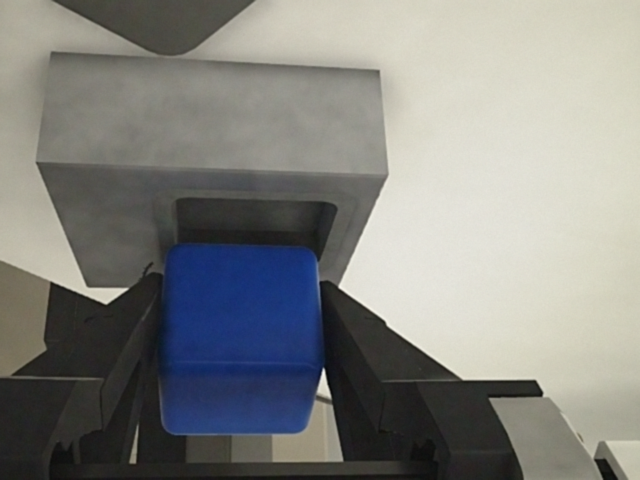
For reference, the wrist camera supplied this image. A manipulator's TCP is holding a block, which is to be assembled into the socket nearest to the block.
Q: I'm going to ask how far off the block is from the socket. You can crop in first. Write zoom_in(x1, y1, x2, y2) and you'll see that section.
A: zoom_in(100, 150, 430, 480)
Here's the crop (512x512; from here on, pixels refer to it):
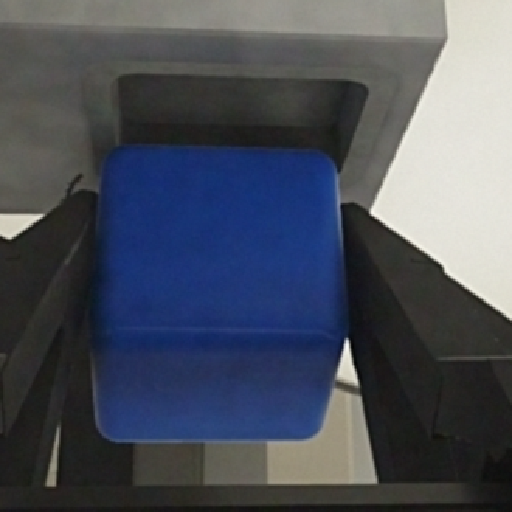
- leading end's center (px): (216,205)
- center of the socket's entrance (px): (235,132)
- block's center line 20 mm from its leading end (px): (216,297)
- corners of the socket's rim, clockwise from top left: (108,72), (373,80), (338,179), (118,175)
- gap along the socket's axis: 6 mm
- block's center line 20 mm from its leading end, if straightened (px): (215,308)
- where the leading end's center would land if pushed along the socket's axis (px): (216,176)

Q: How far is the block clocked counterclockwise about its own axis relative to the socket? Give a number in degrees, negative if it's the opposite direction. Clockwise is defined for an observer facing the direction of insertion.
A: 0

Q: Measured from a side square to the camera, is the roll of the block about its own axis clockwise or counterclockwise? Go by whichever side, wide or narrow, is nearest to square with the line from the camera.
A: clockwise

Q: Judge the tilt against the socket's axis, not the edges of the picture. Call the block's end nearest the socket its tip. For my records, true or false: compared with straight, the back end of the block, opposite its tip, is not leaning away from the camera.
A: True

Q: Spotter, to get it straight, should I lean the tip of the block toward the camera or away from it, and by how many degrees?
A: Toward the camera, 15°

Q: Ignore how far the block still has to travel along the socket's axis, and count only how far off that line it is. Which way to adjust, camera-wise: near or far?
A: Near.

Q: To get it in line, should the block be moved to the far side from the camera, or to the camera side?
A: To the camera side, 20 mm.

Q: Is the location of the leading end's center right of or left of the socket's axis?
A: left

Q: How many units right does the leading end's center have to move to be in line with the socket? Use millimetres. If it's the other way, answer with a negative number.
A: 3
